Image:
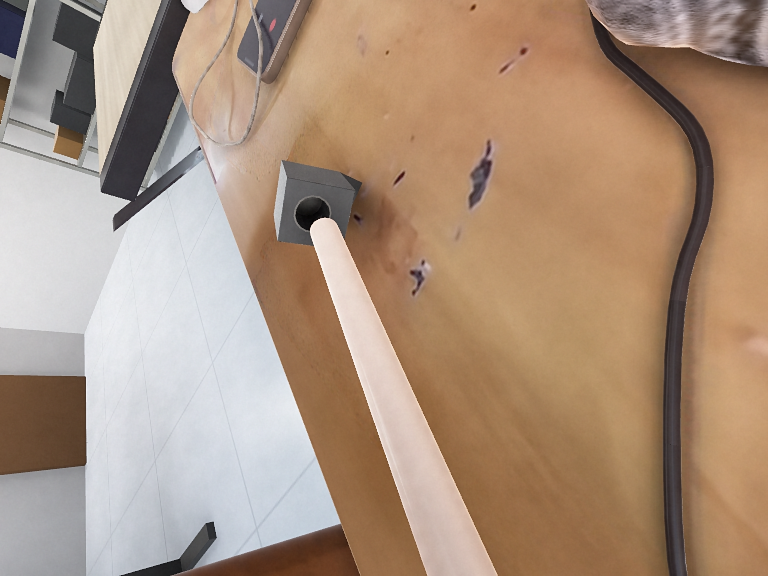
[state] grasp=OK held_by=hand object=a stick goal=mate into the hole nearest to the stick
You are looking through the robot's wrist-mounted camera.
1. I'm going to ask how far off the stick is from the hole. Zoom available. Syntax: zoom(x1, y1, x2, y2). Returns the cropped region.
zoom(240, 160, 370, 290)
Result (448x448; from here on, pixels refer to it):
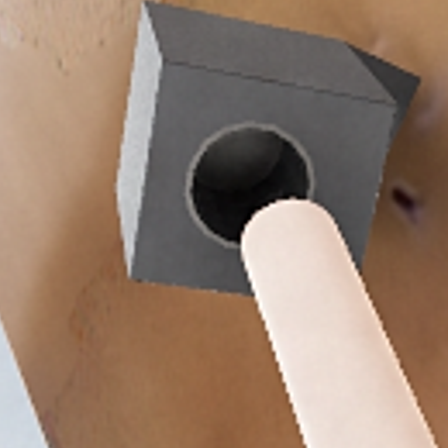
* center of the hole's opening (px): (250, 187)
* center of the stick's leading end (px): (289, 242)
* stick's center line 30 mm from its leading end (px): (355, 392)
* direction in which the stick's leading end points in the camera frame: [-0.32, -0.58, 0.75]
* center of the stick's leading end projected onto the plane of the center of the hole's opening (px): (270, 199)
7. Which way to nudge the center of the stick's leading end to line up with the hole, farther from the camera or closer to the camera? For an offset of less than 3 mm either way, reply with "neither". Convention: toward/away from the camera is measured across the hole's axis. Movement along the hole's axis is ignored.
neither
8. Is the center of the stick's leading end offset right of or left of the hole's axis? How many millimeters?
right, 1.6 mm
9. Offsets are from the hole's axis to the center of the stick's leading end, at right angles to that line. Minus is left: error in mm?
1.6 mm
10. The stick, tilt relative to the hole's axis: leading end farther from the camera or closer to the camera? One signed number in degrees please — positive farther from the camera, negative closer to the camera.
-9
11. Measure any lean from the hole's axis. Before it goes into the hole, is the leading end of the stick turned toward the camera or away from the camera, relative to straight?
toward
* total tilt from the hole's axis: 9 degrees
